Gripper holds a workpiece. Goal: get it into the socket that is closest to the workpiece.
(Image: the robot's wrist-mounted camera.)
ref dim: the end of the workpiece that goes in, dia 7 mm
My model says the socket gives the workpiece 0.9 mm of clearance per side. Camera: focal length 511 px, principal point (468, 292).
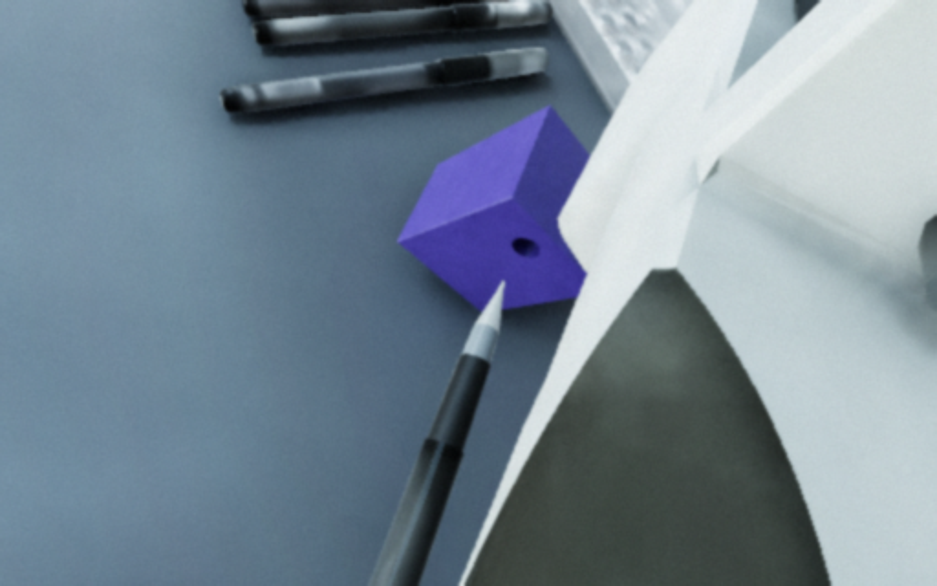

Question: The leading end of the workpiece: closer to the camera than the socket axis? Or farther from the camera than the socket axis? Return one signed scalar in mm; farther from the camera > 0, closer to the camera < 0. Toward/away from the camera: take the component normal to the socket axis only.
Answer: -6.2
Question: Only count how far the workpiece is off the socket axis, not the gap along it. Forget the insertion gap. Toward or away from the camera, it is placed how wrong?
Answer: Too much toward the camera
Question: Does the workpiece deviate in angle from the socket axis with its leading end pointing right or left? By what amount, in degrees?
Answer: left, 1 deg
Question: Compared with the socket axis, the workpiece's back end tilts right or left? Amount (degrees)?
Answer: right, 1 deg
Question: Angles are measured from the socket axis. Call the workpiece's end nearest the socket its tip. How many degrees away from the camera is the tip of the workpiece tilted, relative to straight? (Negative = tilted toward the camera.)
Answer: -2°
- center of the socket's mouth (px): (526, 248)
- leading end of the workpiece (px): (503, 281)
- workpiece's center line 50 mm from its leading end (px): (437, 464)
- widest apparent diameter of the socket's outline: 30 px
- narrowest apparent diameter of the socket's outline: 17 px
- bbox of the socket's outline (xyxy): [511, 238, 540, 257]
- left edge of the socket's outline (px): (511, 242)
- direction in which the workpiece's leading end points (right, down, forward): [0.33, -0.83, 0.44]
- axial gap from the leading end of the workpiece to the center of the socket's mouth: 17.2 mm
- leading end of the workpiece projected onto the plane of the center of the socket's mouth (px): (522, 233)
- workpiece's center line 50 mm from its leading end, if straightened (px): (434, 461)
